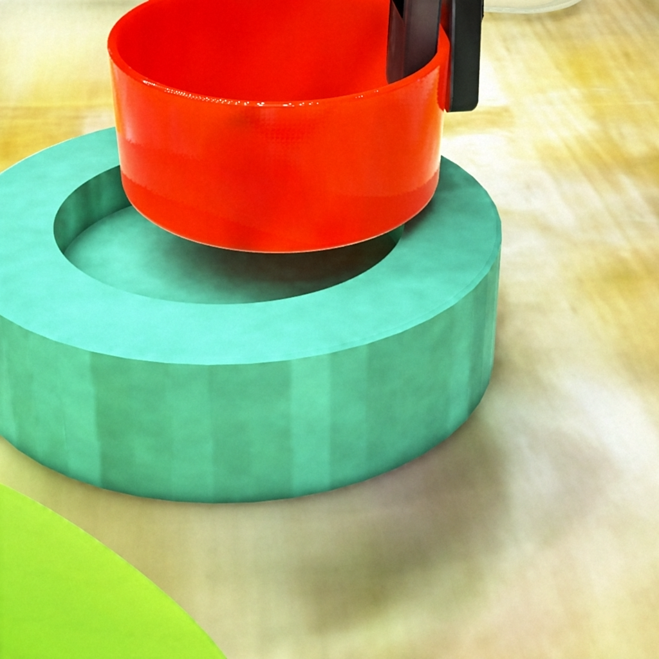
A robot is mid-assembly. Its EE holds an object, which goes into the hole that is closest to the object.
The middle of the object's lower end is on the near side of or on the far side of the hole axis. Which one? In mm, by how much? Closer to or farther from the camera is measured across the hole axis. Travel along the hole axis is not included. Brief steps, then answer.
Leading end at (280, 179), hole at (229, 216)
Gap along the axis ≈ 3.8 mm
Pushed straight in, it lands at (281, 194)
Its miss has a component of 21.4 px to the far side
Scale that way ≈ 1.99 px/mm
Offset = 21.4 / 1.99 = 10.8 mm
Answer: far side, 10.8 mm

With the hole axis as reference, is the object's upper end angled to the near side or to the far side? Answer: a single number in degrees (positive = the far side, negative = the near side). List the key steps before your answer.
Leading end at (280, 179)
30 mm back along its center line: (278, 54)
If it were straight, that would be at (278, 53)
The difference has a component of 1.3 px to the near side
At about 1.68 px/mm, that's 1.3 / 1.68 = 0.8 mm
Its upper end leans asin(0.8 / 30) = 2° that way, so its leading end points to the far side
Answer: -2

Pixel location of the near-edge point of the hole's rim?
(229, 304)

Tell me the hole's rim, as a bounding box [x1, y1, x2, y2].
[53, 145, 404, 304]

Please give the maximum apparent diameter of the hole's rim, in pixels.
351 px

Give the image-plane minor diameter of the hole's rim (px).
158 px

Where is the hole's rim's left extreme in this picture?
(53, 220)

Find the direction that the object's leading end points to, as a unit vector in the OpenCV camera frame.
[0.00, 0.84, 0.54]

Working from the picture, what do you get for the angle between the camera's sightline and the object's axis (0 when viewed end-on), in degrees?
63 deg

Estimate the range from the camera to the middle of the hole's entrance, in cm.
33.8 cm
